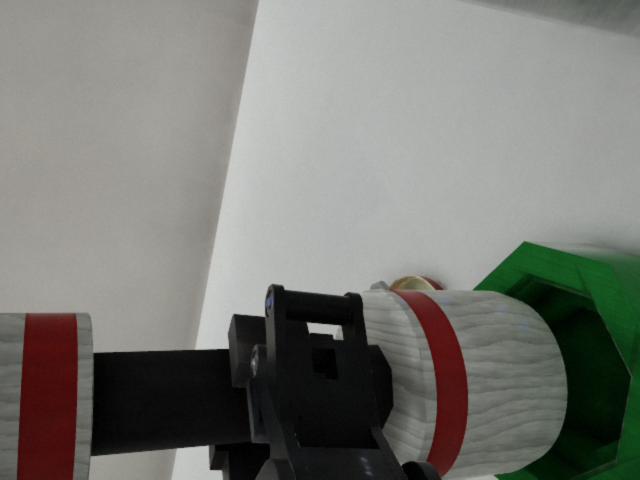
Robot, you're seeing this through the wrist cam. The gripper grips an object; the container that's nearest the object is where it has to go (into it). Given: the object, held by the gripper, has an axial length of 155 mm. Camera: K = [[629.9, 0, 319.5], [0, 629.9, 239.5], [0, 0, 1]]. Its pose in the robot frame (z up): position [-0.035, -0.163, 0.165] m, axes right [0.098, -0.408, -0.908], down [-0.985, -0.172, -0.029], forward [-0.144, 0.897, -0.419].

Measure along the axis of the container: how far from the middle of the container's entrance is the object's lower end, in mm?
5.5 mm
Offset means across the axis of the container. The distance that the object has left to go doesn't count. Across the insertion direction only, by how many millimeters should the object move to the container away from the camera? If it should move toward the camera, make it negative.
-8.5 mm
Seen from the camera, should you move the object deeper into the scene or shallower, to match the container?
Shallower
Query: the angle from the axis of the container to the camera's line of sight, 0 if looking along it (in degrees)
47 degrees
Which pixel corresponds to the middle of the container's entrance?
(541, 378)
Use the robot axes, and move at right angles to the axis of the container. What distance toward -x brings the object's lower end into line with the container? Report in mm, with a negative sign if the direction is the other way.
-2.7
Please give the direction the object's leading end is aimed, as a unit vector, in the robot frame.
[-0.01, -0.02, -1.00]
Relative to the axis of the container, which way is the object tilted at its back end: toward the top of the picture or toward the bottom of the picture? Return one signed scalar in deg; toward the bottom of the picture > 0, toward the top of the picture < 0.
-1
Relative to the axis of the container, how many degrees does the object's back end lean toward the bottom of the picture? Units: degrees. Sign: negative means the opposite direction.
-1
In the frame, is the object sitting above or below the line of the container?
Above
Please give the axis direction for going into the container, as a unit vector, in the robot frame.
[0.00, 0.00, -1.00]
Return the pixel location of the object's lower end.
(506, 378)
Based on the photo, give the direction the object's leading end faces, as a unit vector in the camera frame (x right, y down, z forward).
[0.91, 0.04, 0.41]
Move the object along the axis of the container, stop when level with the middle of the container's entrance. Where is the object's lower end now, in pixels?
(520, 377)
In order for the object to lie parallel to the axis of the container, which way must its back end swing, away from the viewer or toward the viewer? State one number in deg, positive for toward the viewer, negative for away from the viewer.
+1
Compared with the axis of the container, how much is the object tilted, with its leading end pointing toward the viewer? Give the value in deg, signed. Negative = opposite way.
+1
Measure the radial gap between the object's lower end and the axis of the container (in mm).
8.5 mm
